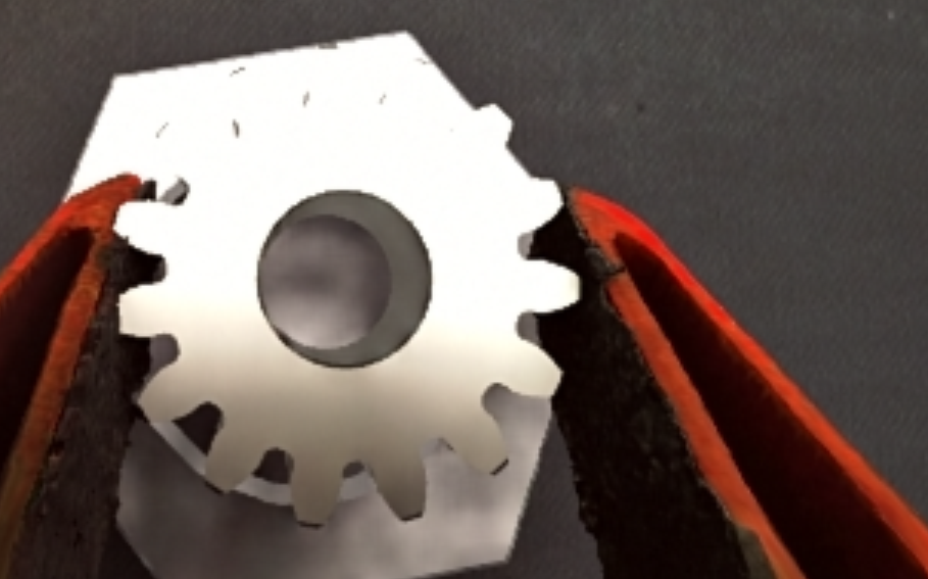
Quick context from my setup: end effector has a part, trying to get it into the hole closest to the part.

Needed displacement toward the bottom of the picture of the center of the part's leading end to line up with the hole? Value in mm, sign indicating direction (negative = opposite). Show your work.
Leading end at [325, 281], hole at [304, 311]
Gap along the axis ≈ 4.7 mm
Pushed straight in, it lands at [323, 281]
Its miss has a component of 30.0 px toward the top of the picture
Scale that way ≈ 8.48 px/mm
Offset = 30.0 / 8.48 = 3.5 mm
=> 3.5
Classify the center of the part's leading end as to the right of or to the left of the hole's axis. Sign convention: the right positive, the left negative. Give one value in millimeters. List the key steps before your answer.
Leading end at [325, 281], hole at [304, 311]
Gap along the axis ≈ 4.7 mm
Pushed straight in, it lands at [323, 281]
Its miss has a component of 19.6 px to the right
Scale that way ≈ 8.35 px/mm
Offset = 19.6 / 8.35 = 2.3 mm
=> 2.3
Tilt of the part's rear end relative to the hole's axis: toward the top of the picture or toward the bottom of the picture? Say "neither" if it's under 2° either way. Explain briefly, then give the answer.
Leading end at [325, 281]
20 mm back along its center line: [340, 278]
If it were straight, that would be at [337, 279]
The difference has a component of 1.5 px toward the top of the picture
At about 10.77 px/mm, that's 1.5 / 10.77 = 0.1 mm
Its rear end leans asin(0.1 / 20) = 0° that way
=> neither
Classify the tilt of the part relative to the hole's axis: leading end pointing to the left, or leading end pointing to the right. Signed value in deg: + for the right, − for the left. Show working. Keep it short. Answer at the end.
Leading end at [325, 281]
20 mm back along its center line: [340, 278]
If it were straight, that would be at [337, 279]
The difference has a component of 2.8 px to the right
At about 10.62 px/mm, that's 2.8 / 10.62 = 0.3 mm
Its rear end leans asin(0.3 / 20) = 1° that way, so its leading end points to the left
=> -1
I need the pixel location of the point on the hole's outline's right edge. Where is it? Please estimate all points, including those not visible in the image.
[488, 311]
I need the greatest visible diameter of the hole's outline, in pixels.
375
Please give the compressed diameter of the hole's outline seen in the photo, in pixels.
366
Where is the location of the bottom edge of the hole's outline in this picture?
[304, 505]
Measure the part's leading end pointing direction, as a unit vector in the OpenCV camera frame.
[-0.04, 0.17, 0.99]
